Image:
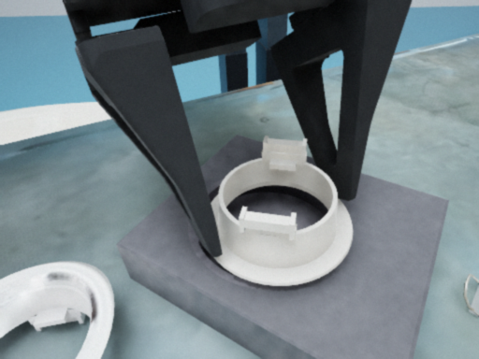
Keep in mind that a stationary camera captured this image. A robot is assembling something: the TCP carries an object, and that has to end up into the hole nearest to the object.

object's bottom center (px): [276, 223]
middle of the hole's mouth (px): [267, 218]
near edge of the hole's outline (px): [264, 282]
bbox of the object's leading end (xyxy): [203, 176, 352, 287]
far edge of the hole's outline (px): [269, 172]
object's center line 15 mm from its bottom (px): [276, 196]
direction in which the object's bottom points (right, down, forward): [0.05, 0.77, 0.64]
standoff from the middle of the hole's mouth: 3.0 mm
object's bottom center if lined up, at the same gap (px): [267, 214]
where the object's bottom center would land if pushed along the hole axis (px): [276, 227]
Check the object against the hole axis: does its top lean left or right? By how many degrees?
1° left
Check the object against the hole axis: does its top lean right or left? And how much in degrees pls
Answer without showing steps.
1° left
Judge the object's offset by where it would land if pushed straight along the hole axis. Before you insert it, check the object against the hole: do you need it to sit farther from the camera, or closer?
Farther
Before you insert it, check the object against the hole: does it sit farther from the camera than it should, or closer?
Closer
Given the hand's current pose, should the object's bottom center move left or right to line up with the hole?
left
